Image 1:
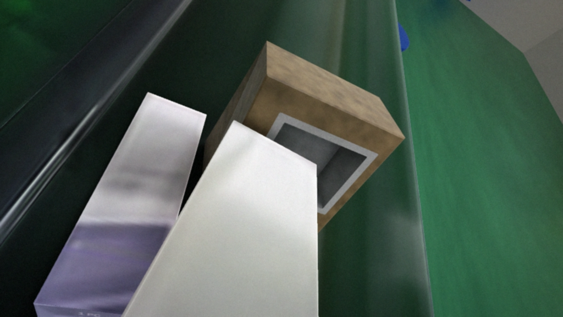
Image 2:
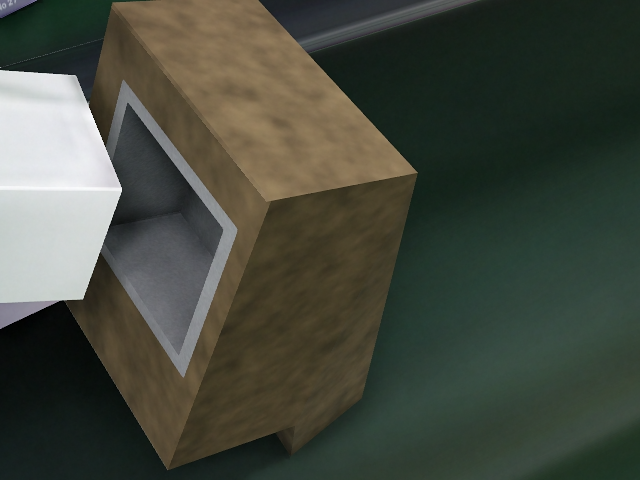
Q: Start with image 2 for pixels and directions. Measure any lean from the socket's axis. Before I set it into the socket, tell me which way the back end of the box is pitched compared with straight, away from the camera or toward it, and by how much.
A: Away from the camera by 5°
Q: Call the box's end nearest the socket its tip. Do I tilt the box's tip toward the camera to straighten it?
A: No.
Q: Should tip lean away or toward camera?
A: away
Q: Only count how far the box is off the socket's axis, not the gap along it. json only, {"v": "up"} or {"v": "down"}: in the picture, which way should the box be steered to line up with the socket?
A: {"v": "down"}
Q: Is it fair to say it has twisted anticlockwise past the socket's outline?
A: No
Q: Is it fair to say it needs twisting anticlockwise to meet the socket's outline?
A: Yes
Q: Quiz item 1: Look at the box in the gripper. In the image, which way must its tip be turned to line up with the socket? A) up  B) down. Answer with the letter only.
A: A
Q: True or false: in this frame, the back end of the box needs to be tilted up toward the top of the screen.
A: False
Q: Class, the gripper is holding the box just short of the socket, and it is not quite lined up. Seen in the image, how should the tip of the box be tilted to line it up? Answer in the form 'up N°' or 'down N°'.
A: up 9°
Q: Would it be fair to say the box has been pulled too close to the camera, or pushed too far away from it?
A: pushed
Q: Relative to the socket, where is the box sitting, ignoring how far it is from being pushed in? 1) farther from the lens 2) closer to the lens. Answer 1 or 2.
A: 1
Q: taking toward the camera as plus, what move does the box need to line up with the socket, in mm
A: +24 mm
